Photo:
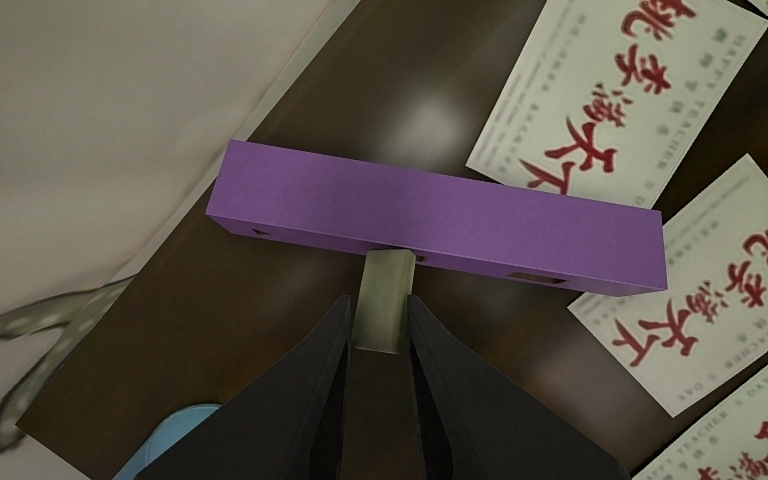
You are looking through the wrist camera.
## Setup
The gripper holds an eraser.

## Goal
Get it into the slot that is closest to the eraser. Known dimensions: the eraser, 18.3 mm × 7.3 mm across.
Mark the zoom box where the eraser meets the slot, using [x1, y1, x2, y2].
[270, 200, 440, 370]
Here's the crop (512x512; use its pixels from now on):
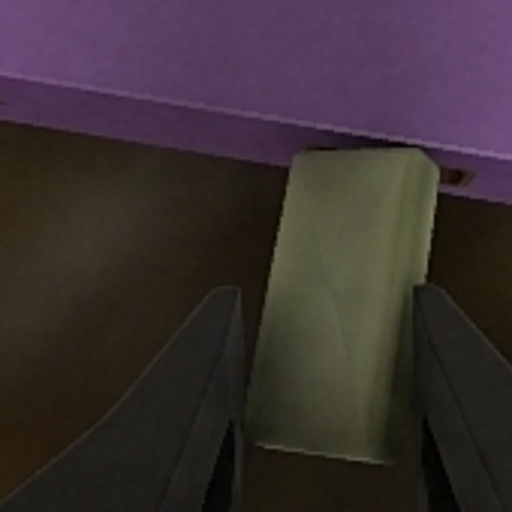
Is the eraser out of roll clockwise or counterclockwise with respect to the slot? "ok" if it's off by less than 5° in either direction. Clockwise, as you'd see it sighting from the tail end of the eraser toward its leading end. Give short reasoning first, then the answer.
Across its leading end, its midline runs from (304, 158) to (433, 155)
Matched to the slot, that would run from (295, 144) to (437, 169)
So it's rolled about 31° counterclockwise
Final answer: counterclockwise
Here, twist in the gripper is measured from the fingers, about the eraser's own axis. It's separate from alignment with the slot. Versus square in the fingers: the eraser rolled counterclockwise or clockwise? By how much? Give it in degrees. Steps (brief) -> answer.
Across its leading end, its midline runs from (304, 158) to (433, 155)
Square in the fingers, that would run from (295, 145) to (438, 168)
So it's rolled about 28° counterclockwise
Final answer: counterclockwise, 28°
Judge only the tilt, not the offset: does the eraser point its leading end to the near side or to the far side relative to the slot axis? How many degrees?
far side, 6°
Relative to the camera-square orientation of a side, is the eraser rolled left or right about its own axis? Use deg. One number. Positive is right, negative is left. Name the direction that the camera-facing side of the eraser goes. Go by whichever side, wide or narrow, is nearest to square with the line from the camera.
-29
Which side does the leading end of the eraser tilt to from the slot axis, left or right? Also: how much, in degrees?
0°
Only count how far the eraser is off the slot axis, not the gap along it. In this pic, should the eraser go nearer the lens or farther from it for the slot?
Farther
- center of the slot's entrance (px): (389, 167)
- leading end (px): (366, 157)
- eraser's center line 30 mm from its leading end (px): (326, 398)
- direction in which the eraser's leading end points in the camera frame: [0.16, -0.91, 0.37]
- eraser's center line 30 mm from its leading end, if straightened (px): (328, 400)
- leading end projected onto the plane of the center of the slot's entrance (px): (368, 146)
